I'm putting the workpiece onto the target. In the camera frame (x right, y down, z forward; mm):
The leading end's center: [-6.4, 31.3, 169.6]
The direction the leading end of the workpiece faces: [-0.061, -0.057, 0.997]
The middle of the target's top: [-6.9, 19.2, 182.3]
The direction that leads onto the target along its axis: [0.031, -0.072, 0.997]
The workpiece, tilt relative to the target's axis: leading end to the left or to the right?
Left
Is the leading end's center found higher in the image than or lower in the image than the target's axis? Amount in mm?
Lower, 11.2 mm
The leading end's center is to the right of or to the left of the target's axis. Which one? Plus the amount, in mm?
Right, 0.9 mm
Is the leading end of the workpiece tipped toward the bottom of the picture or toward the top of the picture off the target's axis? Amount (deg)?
Down, 0.8°
